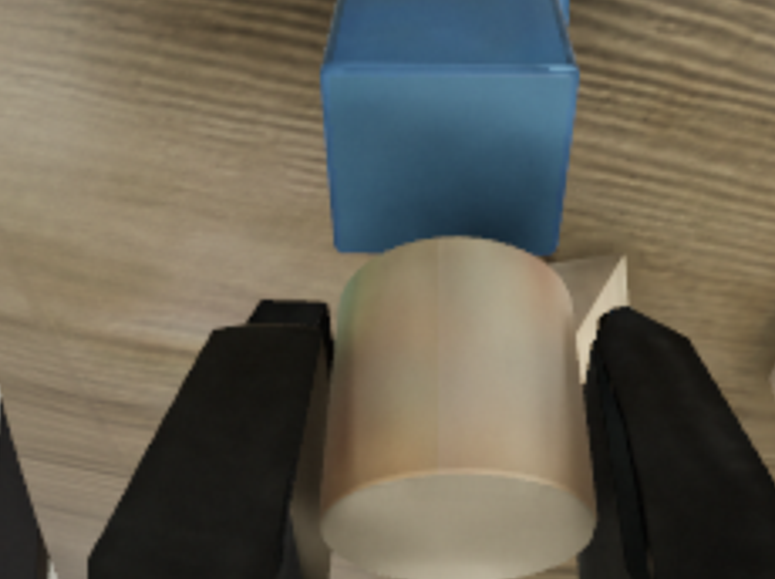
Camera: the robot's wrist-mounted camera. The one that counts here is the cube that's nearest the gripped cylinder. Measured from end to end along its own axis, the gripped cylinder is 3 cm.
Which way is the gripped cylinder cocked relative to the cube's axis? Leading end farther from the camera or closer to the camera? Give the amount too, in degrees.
5° closer
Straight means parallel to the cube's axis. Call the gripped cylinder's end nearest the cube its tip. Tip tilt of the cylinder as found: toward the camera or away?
As found, the tip is tilted 5° toward the camera.
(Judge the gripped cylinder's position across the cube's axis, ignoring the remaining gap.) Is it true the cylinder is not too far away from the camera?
No
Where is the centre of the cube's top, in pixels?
(447, 170)
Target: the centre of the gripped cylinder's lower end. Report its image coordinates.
(455, 314)
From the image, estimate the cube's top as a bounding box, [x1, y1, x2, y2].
[317, 65, 583, 259]
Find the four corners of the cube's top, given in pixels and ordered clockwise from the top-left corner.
(317, 65), (583, 69), (558, 259), (332, 258)
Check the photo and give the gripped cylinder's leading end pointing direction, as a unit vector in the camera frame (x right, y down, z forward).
[-0.04, -0.69, 0.73]
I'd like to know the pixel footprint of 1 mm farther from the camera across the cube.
6.7
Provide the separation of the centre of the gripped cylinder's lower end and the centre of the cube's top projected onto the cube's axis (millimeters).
9.0
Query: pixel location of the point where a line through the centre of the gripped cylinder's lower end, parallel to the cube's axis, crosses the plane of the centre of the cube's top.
(453, 265)
